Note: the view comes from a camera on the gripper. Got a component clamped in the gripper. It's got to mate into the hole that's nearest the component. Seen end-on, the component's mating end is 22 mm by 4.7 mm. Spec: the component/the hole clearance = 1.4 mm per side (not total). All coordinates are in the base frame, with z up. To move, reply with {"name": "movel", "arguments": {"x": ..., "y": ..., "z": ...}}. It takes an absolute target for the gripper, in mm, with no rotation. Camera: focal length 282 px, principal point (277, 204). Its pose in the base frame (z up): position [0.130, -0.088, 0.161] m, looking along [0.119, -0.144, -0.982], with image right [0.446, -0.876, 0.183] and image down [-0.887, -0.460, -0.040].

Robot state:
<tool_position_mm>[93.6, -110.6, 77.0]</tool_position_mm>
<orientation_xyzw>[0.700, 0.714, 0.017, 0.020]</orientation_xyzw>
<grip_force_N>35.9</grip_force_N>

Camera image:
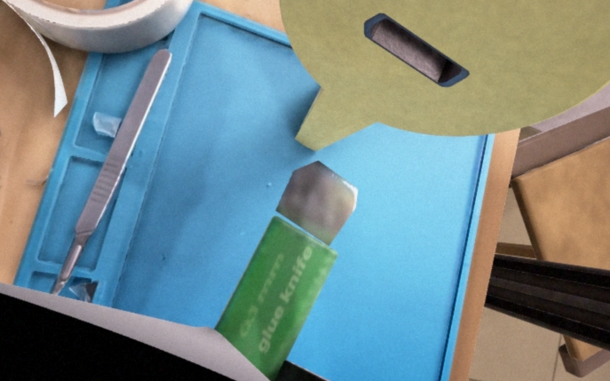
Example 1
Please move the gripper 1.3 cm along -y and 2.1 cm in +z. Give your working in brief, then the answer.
Now at [93.6, -110.6, 77.0]
Move by [0.0, -13.0, 21.0]
x: 93.6 + 0.0 = 93.6
y: -110.6 - 13.0 = -123.6
z: 77.0 + 21.0 = 98.0
So: {"name": "movel", "arguments": {"x": 93.6, "y": -123.6, "z": 98.0}}
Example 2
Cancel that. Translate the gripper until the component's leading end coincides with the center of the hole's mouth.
{"name": "movel", "arguments": {"x": 126.7, "y": -111.9, "z": 87.5}}
